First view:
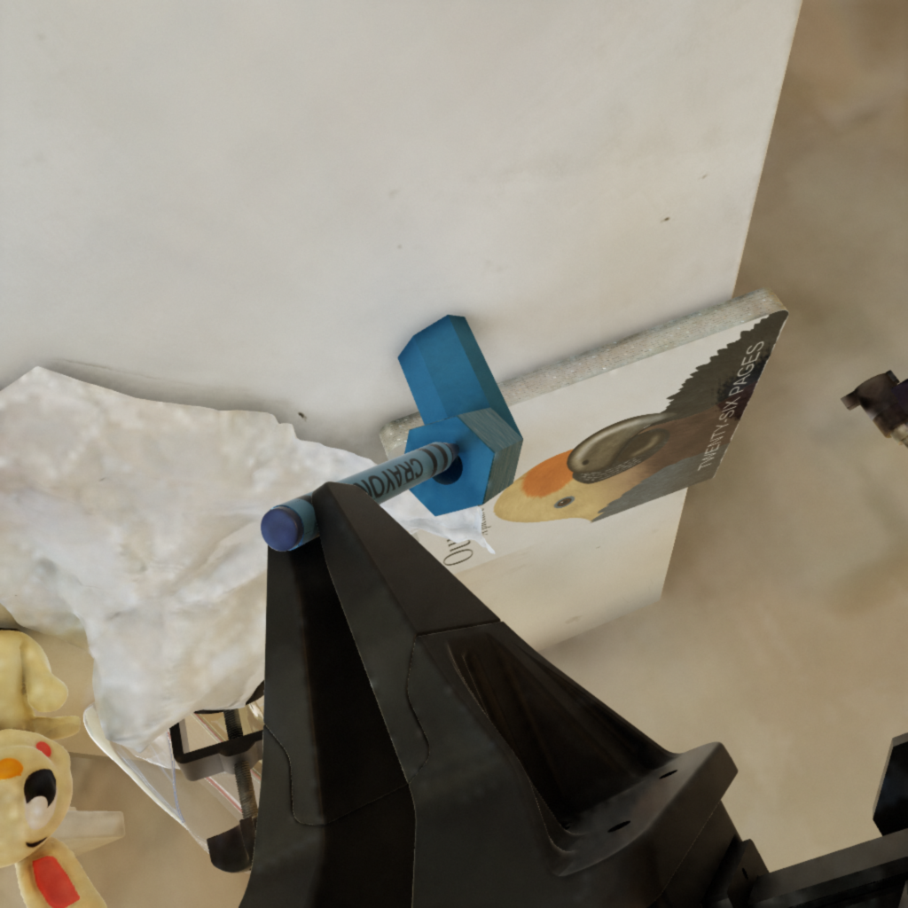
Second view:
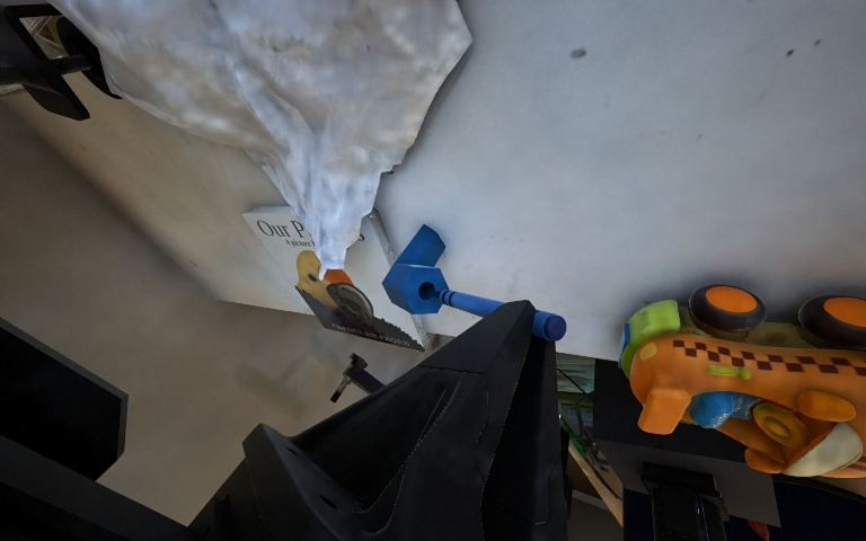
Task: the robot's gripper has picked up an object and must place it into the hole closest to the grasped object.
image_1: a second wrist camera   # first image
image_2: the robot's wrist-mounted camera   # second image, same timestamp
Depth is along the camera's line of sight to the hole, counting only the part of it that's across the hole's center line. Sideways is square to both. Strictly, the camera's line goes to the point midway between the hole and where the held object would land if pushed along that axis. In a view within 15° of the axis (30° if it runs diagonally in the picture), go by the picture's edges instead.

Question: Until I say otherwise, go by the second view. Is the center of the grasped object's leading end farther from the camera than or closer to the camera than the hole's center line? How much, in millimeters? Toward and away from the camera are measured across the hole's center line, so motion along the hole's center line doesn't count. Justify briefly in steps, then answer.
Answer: The second view: leading end at [436, 294], hole at [426, 291]
The first view: leading end at [454, 449], hole at [445, 466]
Let g be the gap along the axis, d the offset away from the second view's camera, and s the offset downward in the second view
s ≈ 0.1 mm
In the second view it looks 5.6 mm out along the axis: 0.44 g + 0.9 d = 5.6
In the first view it looks -4.2 mm out along the axis: 0.34 g - 0.75 d - 0.56 s = -4.2
Solving: g = 0.7 mm, d = 5.9 mm
=> 5.9 mm farther

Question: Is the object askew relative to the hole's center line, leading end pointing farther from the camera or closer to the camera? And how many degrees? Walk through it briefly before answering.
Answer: Leading end at [436, 294]
50 mm back along its center line: [487, 308]
If it were straight, that would be at [492, 312]
The difference has a component of 6.1 px closer to the camera
At about 2.0 px/mm, that's 6.1 / 2.0 = 3.0 mm
Its rear end leans asin(3.0 / 50) = 3° that way, so its leading end points farther from the camera
=> 3° farther

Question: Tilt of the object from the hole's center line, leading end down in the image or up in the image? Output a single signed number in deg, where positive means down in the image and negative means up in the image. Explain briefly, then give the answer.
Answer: Leading end at [436, 294]
50 mm back along its center line: [487, 308]
If it were straight, that would be at [492, 312]
The difference has a component of 2.0 px up in the image
At about 2.51 px/mm, that's 2.0 / 2.51 = 0.8 mm
Its rear end leans asin(0.8 / 50) = 1° that way, so its leading end points down in the image
=> 1
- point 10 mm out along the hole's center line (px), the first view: [433, 472]
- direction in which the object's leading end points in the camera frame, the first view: [0.34, -0.16, 0.93]
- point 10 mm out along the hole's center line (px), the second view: [435, 293]
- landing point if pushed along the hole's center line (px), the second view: [435, 294]
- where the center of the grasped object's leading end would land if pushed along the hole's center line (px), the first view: [455, 449]

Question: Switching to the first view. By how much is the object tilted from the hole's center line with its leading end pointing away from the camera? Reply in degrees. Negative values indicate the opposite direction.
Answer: -3
